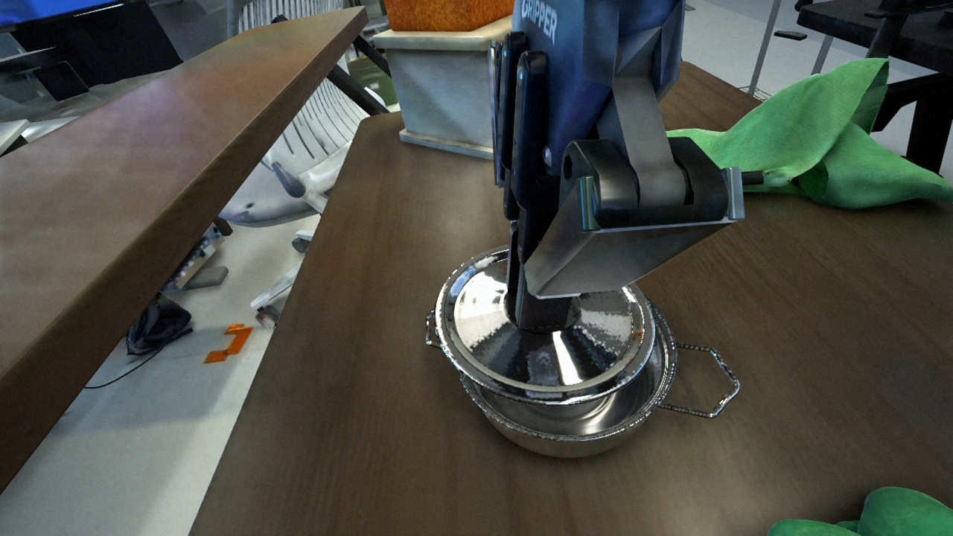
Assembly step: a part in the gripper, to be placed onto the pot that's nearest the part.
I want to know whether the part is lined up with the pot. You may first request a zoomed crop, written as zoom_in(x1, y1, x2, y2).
zoom_in(320, 46, 810, 536)
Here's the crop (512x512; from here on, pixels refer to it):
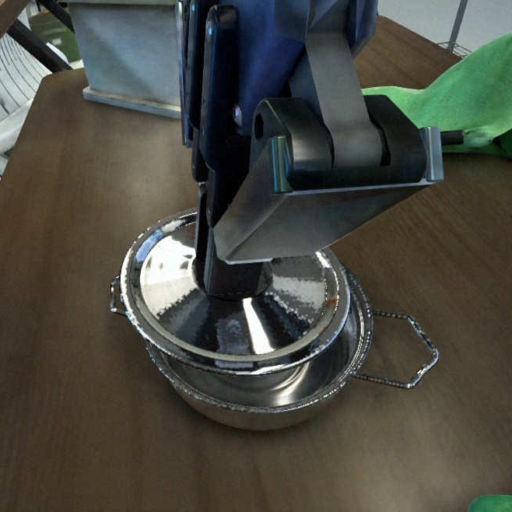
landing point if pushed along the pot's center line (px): (232, 292)
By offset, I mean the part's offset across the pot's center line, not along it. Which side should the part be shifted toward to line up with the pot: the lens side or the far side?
the lens side
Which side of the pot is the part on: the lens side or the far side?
the far side
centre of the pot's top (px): (249, 303)
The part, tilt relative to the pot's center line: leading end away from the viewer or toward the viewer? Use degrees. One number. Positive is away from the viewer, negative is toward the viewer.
-1
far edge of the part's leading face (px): (228, 208)
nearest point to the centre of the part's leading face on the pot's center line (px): (249, 286)
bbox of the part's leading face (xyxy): [119, 208, 348, 378]
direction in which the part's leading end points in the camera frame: [0.03, 0.76, 0.65]
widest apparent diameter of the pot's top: 234 px
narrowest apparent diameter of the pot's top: 183 px
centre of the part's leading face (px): (230, 276)
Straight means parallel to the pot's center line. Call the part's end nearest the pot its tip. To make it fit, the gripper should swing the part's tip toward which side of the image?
Right
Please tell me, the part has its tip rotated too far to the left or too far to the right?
Too far to the left.
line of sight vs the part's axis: 44°
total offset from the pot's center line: 10.0 mm
